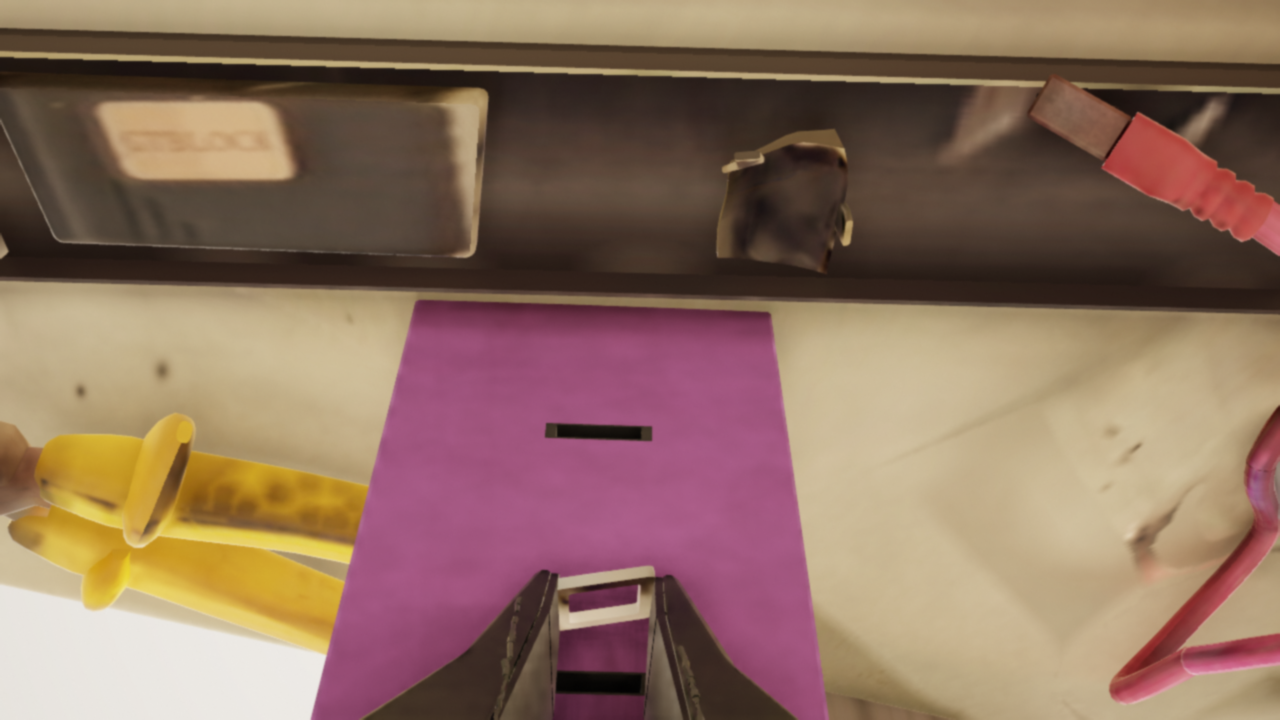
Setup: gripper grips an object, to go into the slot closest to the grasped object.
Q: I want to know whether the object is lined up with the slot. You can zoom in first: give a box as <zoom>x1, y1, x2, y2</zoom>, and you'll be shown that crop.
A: <zoom>500, 500, 710, 710</zoom>
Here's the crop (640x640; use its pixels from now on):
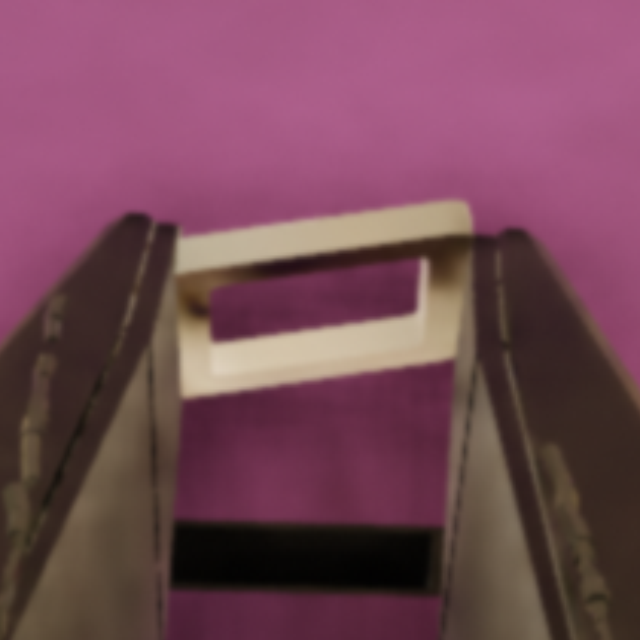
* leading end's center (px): (314, 362)
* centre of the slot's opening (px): (270, 556)
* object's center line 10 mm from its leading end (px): (319, 269)
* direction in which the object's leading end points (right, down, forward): [-0.05, 0.60, 0.80]
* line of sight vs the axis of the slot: 32°
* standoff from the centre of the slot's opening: 7.5 mm

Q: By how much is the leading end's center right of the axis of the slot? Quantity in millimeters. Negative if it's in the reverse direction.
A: 1.8

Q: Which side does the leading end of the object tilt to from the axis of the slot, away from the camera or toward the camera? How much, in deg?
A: away, 12°

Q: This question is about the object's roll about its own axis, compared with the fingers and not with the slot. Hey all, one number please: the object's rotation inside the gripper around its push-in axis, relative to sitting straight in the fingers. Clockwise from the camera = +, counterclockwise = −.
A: -13°

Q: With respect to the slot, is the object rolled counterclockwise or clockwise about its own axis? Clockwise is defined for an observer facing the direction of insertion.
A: counterclockwise

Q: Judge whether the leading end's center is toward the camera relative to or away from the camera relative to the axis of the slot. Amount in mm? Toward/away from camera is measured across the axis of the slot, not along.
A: away, 5.5 mm
